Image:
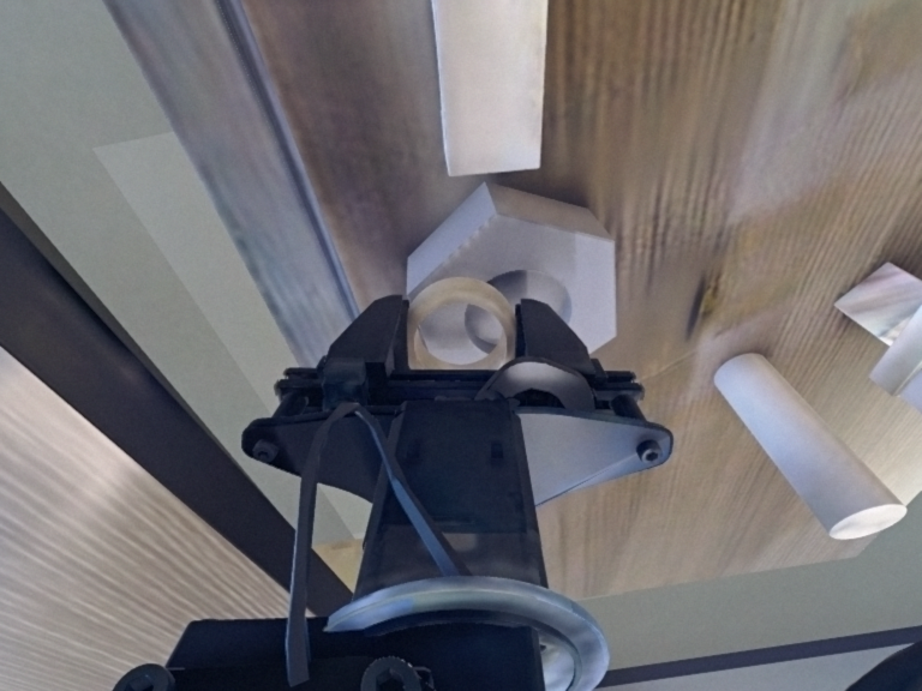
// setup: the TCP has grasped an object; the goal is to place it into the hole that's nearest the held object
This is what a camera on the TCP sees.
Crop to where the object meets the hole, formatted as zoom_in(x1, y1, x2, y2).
zoom_in(200, 70, 650, 520)
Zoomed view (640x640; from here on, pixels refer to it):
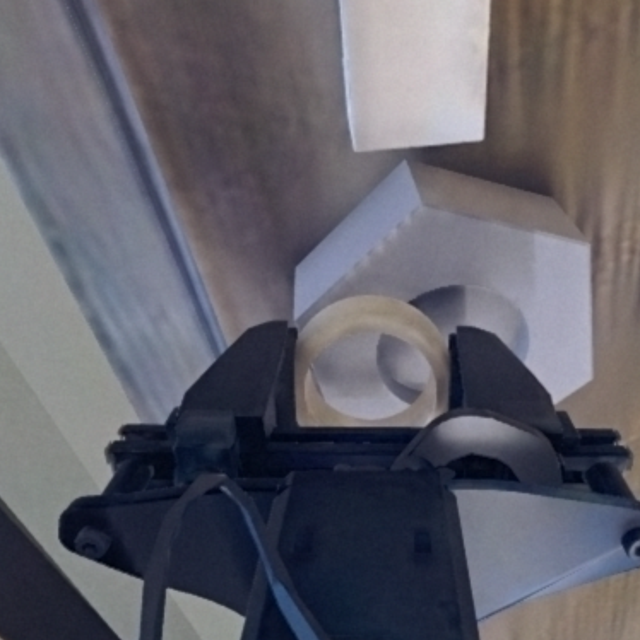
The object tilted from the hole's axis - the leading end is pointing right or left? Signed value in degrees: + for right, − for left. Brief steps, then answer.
Leading end at (370, 366)
10 mm back along its center line: (370, 383)
If it were straight, that would be at (373, 390)
The difference has a component of 1.3 px left
At about 3.92 px/mm, that's 1.3 / 3.92 = 0.3 mm
Its back end leans asin(0.3 / 10) = 2° that way, so its leading end points right
Answer: 2
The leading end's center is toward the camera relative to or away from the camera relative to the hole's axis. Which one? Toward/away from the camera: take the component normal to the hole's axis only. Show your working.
Leading end at (370, 366), hole at (452, 353)
Gap along the axis ≈ 8.4 mm
Pushed straight in, it lands at (367, 348)
Its miss has a component of 23.2 px toward the camera
Scale that way ≈ 2.87 px/mm
Offset = 23.2 / 2.87 = 8.1 mm
Answer: Toward
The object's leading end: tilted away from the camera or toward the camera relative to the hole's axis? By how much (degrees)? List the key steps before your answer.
If it were straight, the object would be seen about 37° from end-on
It's seen about 25° from end-on
Its back end leans 37 - 25 = 12° toward the camera, so its leading end points away from the camera
Answer: 12° away
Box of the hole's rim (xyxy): [376, 284, 529, 411]
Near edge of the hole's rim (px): (441, 287)
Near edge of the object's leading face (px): (351, 295)
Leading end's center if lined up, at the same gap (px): (458, 370)
